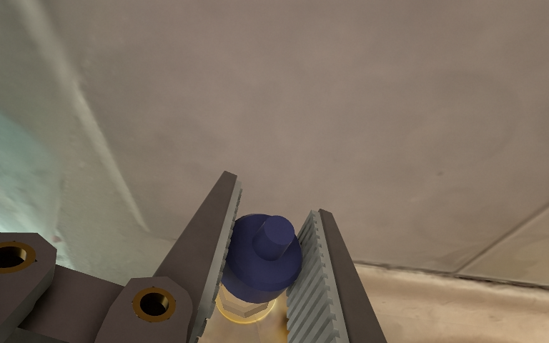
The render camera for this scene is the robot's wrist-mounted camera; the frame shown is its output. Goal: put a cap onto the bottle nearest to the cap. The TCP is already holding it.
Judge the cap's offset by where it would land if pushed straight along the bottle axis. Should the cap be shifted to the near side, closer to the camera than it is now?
Yes
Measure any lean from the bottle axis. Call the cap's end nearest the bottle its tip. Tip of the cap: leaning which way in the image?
Left
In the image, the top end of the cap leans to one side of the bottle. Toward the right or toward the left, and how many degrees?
Toward the right, 18°
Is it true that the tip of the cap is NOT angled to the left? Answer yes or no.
no
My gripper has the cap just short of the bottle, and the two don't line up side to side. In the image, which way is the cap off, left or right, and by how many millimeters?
Right, 2.8 mm
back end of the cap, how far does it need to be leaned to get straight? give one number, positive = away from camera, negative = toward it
-2°
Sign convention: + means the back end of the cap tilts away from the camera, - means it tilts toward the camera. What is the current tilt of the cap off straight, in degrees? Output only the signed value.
+2
